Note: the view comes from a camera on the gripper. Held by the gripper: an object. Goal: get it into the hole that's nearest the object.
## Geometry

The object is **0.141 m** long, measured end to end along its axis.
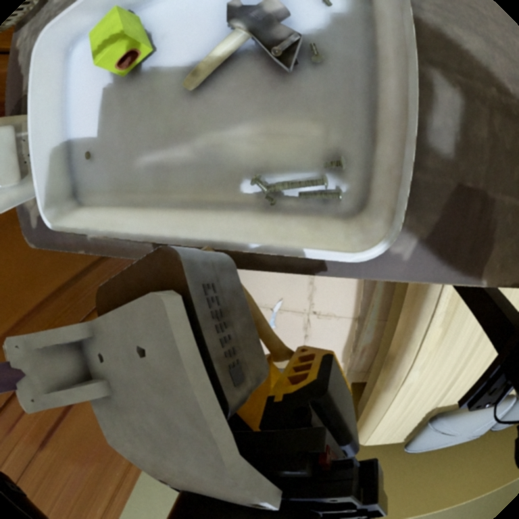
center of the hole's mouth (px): (127, 59)
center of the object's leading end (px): (203, 248)
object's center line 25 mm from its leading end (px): (231, 288)
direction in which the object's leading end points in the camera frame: [-0.49, -0.78, -0.39]
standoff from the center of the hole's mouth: 124.5 mm
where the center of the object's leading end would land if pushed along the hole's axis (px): (128, 63)
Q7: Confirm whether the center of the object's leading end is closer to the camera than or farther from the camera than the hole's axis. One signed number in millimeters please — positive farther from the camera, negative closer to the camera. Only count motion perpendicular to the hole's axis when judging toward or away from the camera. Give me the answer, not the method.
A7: 3.6
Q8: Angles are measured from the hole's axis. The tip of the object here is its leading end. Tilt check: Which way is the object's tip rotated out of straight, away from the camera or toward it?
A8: The tip is rotated 14.8° toward the camera.
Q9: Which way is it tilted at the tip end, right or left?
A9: left
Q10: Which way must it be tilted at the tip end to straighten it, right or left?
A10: right
